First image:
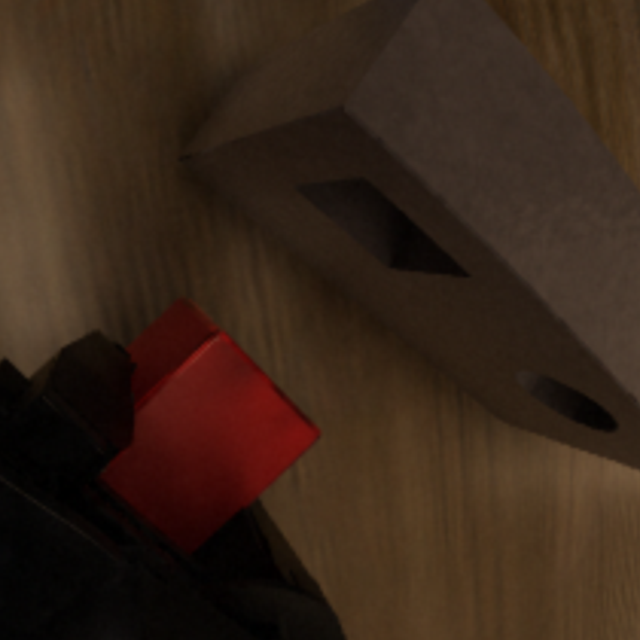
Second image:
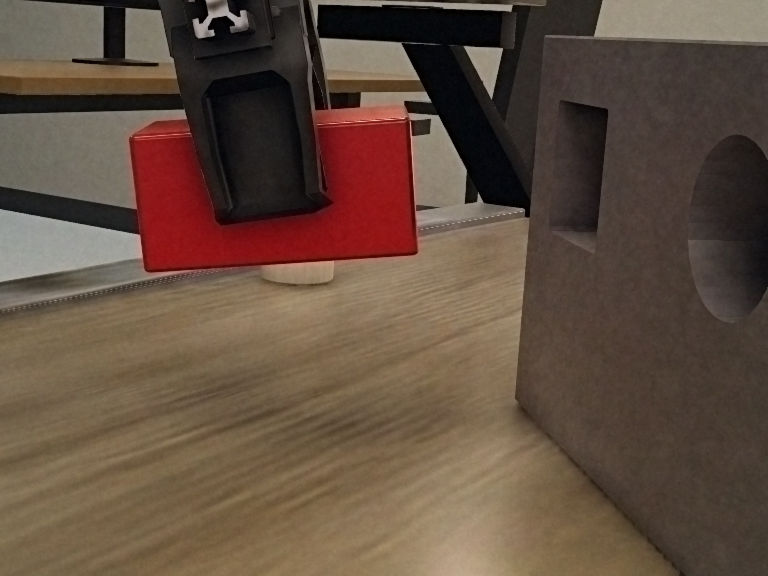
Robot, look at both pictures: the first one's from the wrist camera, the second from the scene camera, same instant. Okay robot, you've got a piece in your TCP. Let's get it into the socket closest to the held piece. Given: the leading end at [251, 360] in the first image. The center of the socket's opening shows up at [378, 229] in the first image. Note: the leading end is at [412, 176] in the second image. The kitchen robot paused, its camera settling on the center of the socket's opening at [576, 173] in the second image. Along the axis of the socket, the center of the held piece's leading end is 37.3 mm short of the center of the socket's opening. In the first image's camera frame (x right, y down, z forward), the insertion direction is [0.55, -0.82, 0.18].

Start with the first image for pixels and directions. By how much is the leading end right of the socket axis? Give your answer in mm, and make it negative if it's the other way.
-7.0
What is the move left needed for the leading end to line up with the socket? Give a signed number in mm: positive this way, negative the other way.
-7.0
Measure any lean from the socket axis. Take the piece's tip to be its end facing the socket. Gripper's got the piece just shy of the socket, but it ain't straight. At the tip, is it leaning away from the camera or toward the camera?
Toward
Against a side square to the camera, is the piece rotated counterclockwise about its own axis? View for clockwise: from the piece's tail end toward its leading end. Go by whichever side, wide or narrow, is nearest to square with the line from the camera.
No
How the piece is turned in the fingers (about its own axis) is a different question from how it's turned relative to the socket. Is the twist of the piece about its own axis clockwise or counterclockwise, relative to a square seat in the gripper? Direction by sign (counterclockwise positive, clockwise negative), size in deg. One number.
-5
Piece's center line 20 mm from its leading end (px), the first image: [179, 428]
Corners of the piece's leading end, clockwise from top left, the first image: [184, 291], [222, 326], [326, 435], [272, 384]
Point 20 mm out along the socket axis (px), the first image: [327, 308]
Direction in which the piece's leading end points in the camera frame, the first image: [0.72, -0.68, 0.13]
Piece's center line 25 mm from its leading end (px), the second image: [304, 184]
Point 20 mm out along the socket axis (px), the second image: [493, 171]
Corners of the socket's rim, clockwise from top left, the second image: [559, 99], [608, 109], [595, 254], [548, 230]
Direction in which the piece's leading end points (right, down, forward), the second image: [1.00, -0.07, -0.01]
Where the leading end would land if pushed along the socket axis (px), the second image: [566, 181]
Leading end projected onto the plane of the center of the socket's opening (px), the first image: [350, 210]
